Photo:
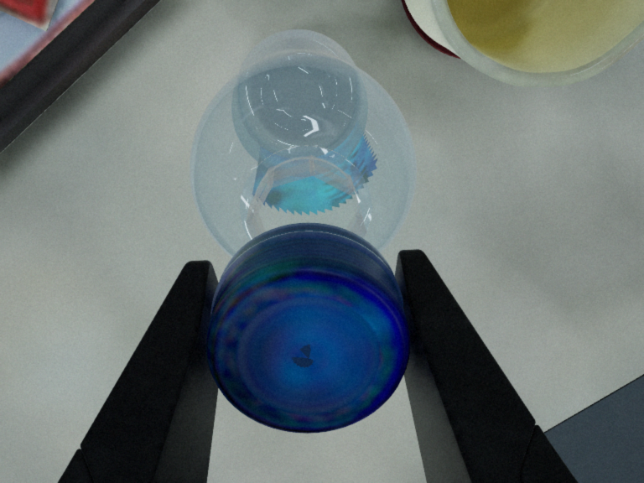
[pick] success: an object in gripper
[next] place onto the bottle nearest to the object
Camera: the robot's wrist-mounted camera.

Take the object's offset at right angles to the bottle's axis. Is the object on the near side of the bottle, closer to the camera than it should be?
No

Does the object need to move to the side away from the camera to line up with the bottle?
No
